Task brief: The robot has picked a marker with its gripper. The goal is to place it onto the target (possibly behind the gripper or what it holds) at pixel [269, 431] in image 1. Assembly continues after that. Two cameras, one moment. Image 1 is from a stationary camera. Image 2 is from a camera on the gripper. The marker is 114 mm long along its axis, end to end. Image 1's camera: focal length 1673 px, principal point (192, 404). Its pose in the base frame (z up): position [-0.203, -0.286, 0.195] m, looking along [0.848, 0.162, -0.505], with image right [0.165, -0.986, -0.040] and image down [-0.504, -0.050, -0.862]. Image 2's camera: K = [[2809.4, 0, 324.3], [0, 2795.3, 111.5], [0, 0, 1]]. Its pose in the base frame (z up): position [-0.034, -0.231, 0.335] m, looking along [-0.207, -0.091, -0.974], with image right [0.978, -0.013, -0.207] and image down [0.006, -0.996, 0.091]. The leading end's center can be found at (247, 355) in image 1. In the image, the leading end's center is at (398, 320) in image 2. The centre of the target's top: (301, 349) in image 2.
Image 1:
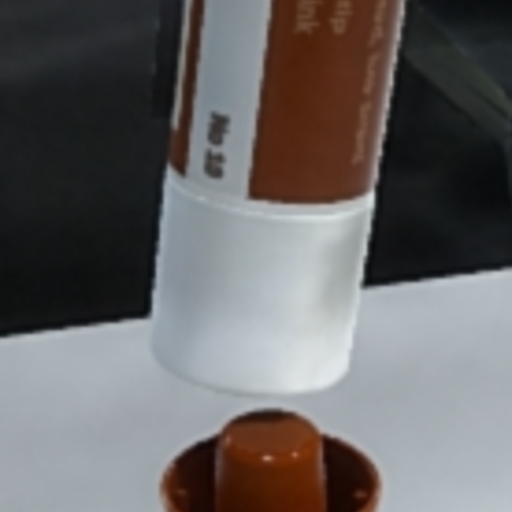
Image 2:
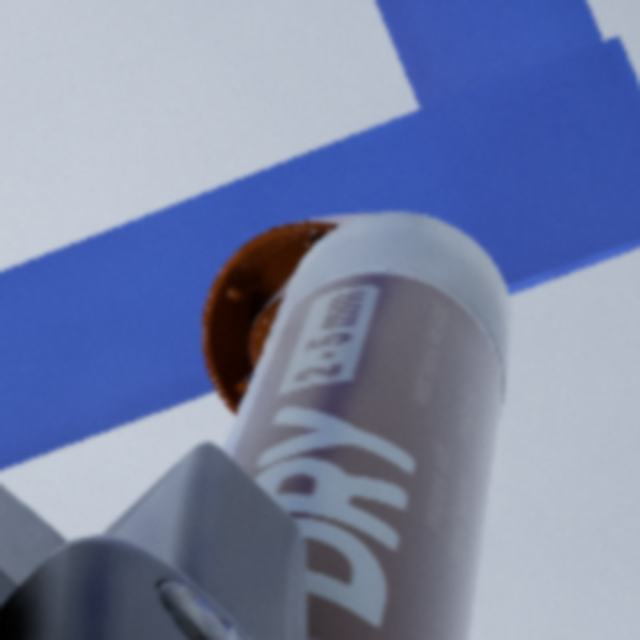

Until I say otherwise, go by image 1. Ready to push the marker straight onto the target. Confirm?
Not yet. Swing the marker's rear end 8.1° to the left and 4.7° nearer to the camera, pivoting on its leading end. Move the marker 1.7 mm to the right and 8.7 mm nearer to the camera. Then push it straight on.
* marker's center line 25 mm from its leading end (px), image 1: (283, 79)
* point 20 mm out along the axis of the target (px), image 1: (265, 214)
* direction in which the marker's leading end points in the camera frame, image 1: [-0.10, 0.89, 0.43]
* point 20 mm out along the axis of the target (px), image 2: (241, 397)
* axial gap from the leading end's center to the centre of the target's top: 2.6 mm
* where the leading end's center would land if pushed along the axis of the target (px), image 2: (404, 315)
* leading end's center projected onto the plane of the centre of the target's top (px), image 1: (248, 381)
